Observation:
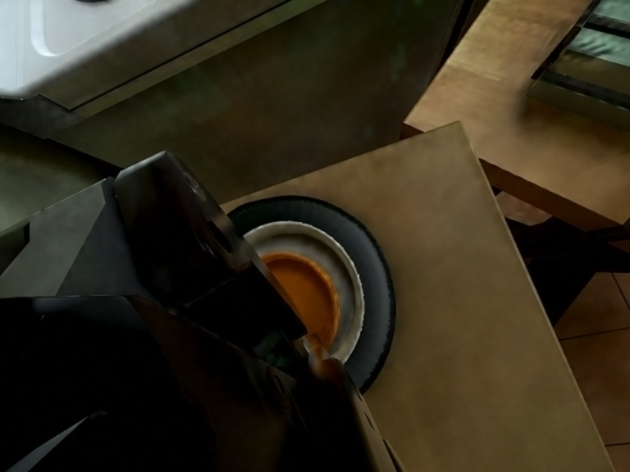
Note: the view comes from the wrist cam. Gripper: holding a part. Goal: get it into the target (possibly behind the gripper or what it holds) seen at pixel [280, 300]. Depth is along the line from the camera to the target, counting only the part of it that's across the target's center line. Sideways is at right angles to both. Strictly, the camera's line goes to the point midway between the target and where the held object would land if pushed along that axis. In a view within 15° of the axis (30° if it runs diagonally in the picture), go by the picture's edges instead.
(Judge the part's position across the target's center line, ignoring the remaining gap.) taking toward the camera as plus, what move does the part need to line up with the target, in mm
-4 mm

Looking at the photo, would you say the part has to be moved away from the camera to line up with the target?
Yes

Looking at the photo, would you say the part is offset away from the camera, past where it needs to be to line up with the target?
No

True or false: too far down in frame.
True

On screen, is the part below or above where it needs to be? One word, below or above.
below
